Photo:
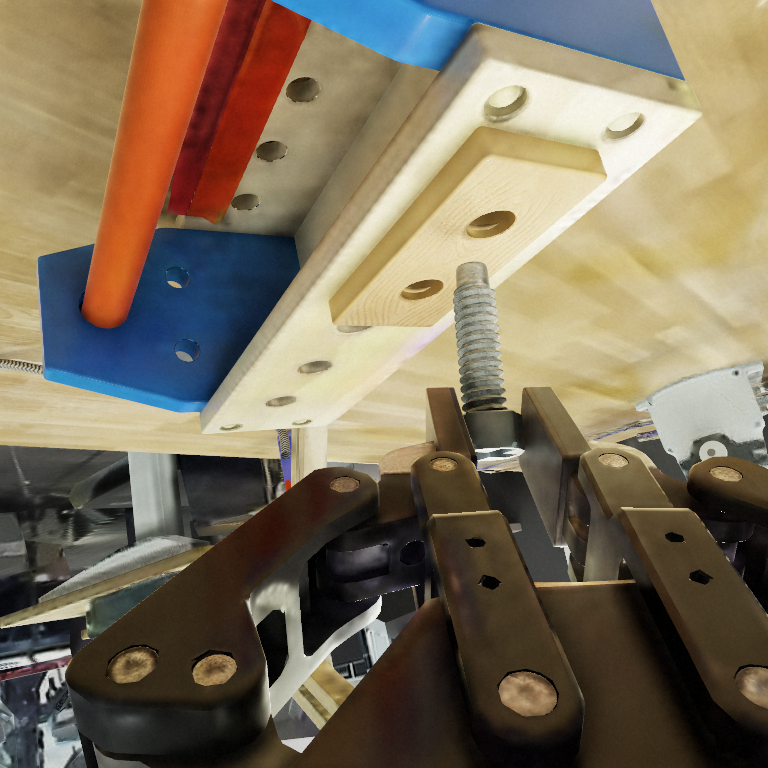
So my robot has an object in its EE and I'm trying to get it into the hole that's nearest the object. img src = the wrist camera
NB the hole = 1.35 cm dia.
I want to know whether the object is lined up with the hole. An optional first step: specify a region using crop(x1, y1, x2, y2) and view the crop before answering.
crop(360, 160, 590, 390)
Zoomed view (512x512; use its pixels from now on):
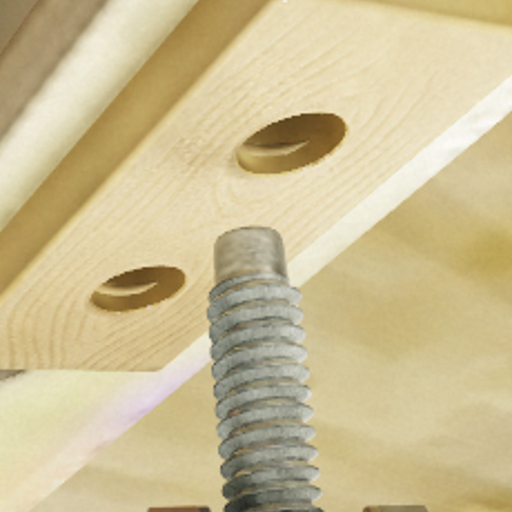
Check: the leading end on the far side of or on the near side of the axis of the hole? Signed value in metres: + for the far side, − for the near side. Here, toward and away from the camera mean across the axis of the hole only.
0.001
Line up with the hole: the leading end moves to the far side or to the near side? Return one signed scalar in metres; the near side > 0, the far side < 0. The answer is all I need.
0.001
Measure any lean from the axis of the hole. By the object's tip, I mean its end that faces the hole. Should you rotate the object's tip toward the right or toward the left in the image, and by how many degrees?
Toward the left, 9°
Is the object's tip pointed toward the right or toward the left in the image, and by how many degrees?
Toward the right, 9°
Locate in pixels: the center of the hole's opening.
(292, 146)
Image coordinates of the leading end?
(247, 238)
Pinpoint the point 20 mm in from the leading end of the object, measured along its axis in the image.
(262, 395)
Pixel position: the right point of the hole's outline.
(347, 127)
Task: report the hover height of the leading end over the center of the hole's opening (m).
0.010
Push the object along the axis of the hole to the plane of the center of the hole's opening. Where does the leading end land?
(228, 169)
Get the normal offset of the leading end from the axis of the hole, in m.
0.008
